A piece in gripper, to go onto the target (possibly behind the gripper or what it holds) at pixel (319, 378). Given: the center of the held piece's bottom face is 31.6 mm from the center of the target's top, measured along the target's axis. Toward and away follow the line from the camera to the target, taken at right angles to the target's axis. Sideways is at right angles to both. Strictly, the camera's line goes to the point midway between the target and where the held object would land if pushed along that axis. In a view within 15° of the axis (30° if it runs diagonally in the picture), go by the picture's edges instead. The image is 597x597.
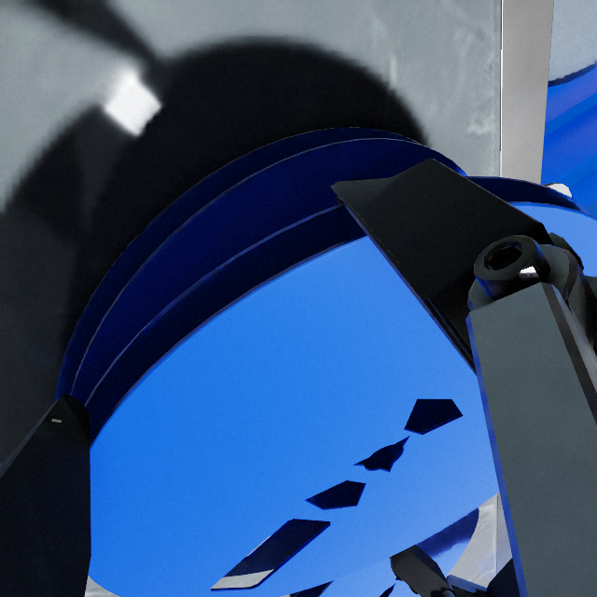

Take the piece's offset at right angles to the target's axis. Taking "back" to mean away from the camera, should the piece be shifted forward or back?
back

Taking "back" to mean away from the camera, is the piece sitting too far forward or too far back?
too far forward

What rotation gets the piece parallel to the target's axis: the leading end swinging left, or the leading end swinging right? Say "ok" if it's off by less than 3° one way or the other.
left

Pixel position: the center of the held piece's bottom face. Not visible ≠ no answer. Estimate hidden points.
(367, 427)

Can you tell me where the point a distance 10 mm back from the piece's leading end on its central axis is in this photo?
(381, 453)

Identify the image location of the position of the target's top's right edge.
(489, 215)

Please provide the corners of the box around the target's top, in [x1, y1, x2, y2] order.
[62, 138, 492, 557]

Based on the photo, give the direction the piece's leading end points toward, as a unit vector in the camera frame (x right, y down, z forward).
[-0.36, -0.64, 0.68]

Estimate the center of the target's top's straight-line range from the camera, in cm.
20.3 cm

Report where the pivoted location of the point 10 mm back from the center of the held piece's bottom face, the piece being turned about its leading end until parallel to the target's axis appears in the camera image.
(387, 448)

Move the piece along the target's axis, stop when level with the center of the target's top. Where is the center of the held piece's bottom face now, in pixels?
(311, 367)
